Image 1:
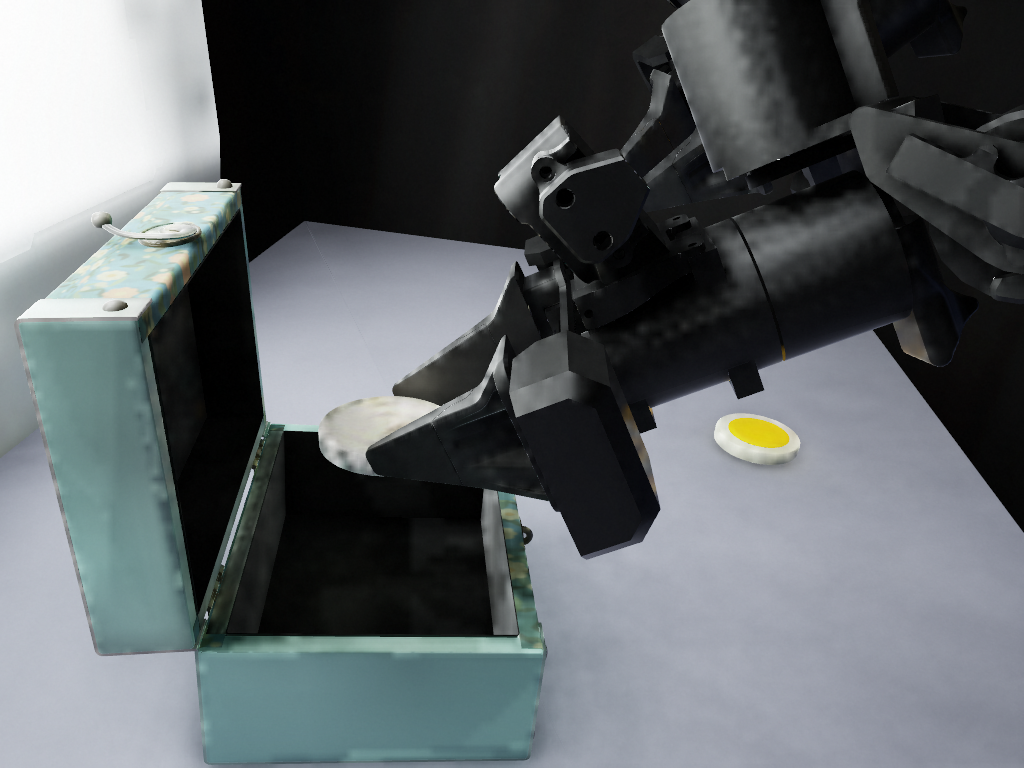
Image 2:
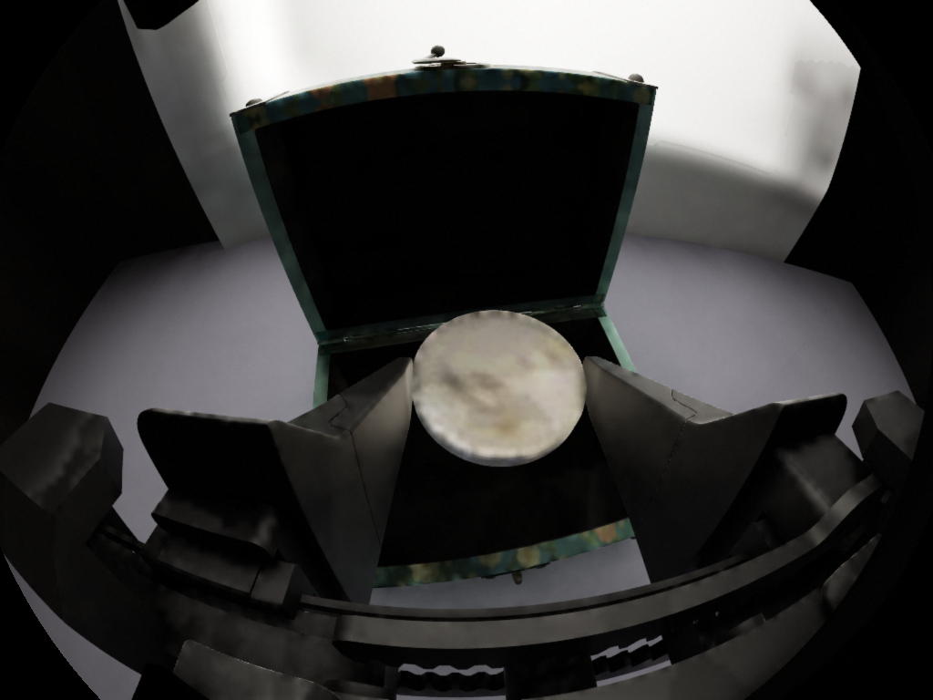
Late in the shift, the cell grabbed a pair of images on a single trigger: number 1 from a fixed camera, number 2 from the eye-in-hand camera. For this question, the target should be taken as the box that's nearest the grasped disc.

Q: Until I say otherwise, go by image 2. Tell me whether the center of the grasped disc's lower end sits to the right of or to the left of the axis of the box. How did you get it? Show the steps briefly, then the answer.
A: Bottom at (498, 387), box at (488, 428)
Gap along the axis ≈ 36.1 mm
Pushed straight in, it lands at (492, 430)
Its miss has a component of 4.2 px to the right
Scale that way ≈ 2.35 px/mm
Offset = 4.2 / 2.35 = 1.8 mm
=> Right
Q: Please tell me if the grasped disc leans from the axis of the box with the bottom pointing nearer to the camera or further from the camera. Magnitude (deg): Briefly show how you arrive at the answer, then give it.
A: If it were straight, the grasped disc would be seen about 30° from end-on
It's seen about 33° from end-on
Its top leans 33 - 30 = 3° further from the camera, so its bottom points nearer to the camera
=> Nearer, 3 degrees
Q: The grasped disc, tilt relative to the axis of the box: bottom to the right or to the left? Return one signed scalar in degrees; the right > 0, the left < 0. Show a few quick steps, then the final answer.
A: Bottom at (498, 387)
10 mm back along its center line: (501, 370)
If it were straight, that would be at (499, 371)
The difference has a component of 1.0 px to the right
At about 3.21 px/mm, that's 1.0 / 3.21 = 0.3 mm
Its top leans asin(0.3 / 10) = 2° that way, so its bottom points to the left
=> -2
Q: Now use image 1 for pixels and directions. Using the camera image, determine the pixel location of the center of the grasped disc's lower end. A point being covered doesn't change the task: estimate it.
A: (389, 443)
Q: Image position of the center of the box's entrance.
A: (383, 517)
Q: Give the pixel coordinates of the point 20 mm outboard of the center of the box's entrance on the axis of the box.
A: (384, 478)
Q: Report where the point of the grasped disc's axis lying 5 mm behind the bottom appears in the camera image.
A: (389, 432)
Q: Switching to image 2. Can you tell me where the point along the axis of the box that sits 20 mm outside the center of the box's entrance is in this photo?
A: (490, 407)
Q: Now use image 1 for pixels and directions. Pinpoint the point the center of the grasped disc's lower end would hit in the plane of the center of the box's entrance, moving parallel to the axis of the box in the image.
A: (386, 515)
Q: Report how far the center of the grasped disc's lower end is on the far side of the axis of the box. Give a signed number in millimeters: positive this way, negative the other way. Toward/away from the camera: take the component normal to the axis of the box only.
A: 1.5
